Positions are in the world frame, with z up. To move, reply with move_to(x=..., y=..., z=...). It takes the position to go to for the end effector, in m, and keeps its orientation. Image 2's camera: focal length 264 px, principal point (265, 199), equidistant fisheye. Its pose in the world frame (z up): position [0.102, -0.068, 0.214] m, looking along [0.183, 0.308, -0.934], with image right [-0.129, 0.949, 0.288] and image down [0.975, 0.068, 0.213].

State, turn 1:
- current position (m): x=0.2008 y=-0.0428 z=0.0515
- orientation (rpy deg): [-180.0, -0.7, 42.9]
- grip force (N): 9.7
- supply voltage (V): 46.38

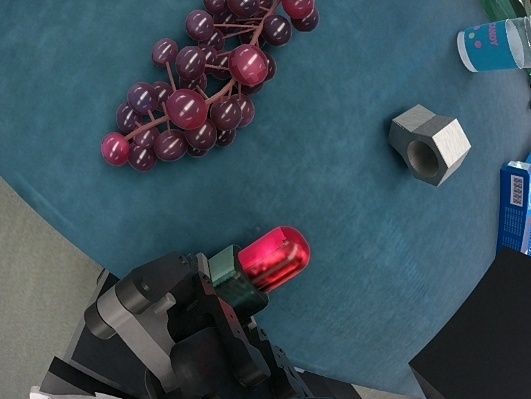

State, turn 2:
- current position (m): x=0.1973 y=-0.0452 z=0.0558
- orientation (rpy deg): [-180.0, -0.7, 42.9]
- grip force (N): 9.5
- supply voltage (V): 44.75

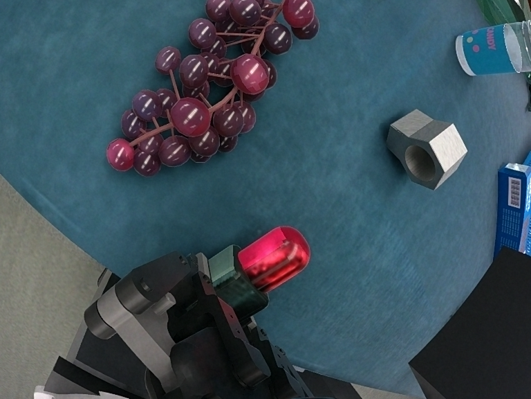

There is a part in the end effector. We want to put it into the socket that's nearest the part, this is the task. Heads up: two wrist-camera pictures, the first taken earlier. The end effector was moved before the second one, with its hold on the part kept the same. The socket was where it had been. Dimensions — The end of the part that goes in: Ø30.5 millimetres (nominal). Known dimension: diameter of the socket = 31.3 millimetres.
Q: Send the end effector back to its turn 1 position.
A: move_to(x=0.2008, y=-0.0428, z=0.0515)

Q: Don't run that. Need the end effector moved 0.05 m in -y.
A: move_to(x=0.1973, y=-0.0952, z=0.0558)
